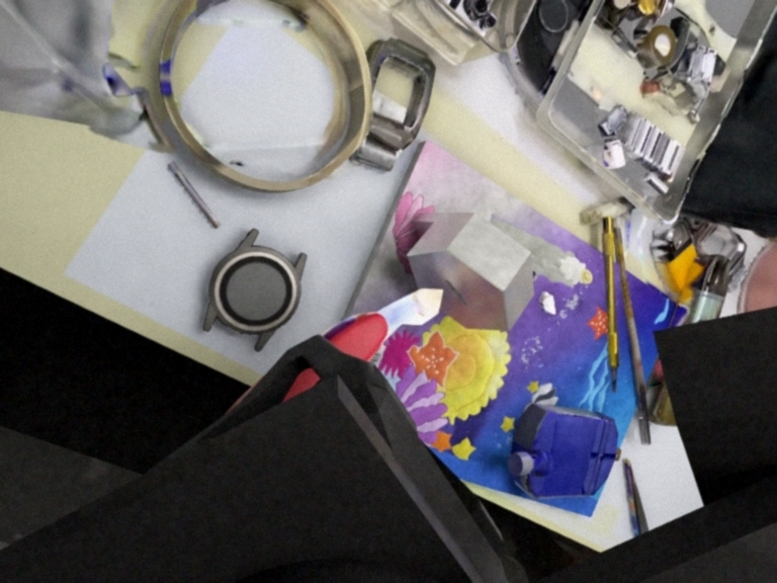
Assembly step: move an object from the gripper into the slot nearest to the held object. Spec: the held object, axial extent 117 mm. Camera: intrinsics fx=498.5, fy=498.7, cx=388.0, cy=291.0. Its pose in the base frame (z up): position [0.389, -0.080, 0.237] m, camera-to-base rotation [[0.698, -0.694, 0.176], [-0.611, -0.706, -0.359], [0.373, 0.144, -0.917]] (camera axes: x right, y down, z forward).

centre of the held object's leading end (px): x=443, y=289
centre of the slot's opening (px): x=457, y=293
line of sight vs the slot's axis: 62 degrees
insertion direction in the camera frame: [0.59, -0.71, 0.39]
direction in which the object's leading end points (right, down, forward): [0.74, -0.54, 0.39]
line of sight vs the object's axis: 62 degrees
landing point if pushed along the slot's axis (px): x=445, y=286
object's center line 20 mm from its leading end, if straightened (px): x=416, y=324

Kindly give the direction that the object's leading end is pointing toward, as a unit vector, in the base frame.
[0.96, -0.21, -0.16]

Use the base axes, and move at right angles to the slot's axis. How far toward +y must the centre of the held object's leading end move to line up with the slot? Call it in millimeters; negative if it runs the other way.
-4.4

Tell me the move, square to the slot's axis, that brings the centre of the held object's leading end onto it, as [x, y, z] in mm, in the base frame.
[0.8, -4.4, 3.4]

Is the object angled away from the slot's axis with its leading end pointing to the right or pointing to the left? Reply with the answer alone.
right

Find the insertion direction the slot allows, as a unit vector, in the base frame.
[0.97, 0.00, -0.24]

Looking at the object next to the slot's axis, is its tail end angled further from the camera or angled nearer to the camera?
nearer

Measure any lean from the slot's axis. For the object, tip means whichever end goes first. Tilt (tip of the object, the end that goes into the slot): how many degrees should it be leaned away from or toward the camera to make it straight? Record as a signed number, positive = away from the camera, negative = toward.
-2°
